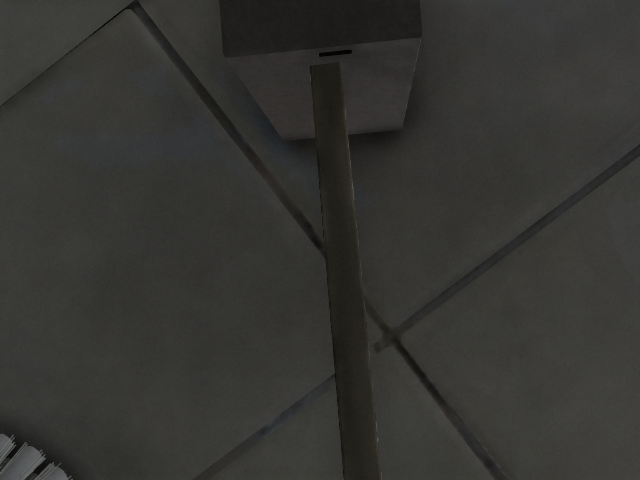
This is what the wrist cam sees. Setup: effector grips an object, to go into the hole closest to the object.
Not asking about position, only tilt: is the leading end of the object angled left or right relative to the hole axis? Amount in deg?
Left, 0.7 degrees
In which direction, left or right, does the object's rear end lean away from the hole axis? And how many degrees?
Right, 0.7 degrees
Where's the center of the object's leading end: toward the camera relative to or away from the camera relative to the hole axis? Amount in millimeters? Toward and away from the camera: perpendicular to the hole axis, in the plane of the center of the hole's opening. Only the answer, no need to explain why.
Toward, 4.2 mm
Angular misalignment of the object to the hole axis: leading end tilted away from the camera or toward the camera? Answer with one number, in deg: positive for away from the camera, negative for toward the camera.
13.9
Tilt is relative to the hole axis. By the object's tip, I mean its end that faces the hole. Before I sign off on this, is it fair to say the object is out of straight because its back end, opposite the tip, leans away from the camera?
No
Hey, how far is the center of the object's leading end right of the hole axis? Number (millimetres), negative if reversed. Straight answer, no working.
-1.7
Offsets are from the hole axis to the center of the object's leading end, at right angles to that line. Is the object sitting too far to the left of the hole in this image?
Yes
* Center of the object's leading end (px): (325, 66)
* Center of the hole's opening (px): (335, 53)
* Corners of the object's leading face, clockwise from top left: (309, 65), (340, 61), (341, 66), (310, 70)
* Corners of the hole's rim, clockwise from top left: (317, 53), (351, 49), (352, 53), (318, 57)
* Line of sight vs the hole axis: 71.5 degrees
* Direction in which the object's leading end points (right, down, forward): [-0.08, -0.95, 0.29]
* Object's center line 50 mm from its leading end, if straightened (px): (351, 389)
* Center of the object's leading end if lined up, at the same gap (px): (336, 73)
